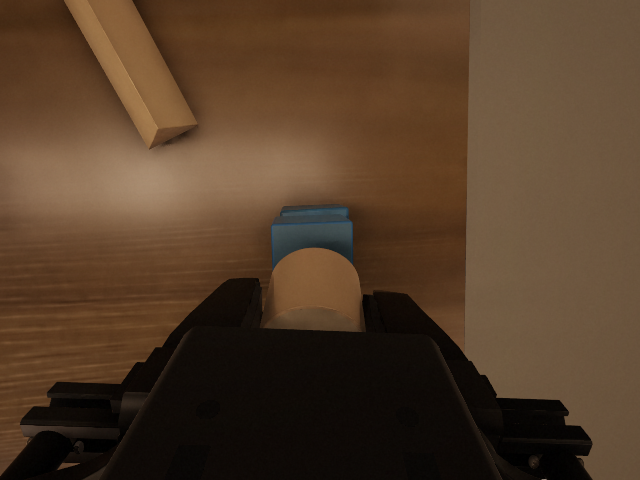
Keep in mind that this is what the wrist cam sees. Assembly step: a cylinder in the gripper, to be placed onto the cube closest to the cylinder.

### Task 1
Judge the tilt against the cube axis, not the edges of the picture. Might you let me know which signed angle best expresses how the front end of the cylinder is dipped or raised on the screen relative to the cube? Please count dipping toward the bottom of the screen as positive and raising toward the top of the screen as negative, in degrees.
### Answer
-20°

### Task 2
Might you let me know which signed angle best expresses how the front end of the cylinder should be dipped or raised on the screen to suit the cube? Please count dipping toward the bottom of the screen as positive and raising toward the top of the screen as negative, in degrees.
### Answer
+20°

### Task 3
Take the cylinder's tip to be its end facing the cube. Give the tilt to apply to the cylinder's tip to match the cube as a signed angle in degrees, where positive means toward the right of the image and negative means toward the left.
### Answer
-5°

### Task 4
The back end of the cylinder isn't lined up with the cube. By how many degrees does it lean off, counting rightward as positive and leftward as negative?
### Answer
-5°

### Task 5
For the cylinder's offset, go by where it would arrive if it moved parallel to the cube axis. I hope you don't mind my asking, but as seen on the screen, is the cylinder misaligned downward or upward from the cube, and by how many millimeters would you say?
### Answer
Downward, 6.0 mm
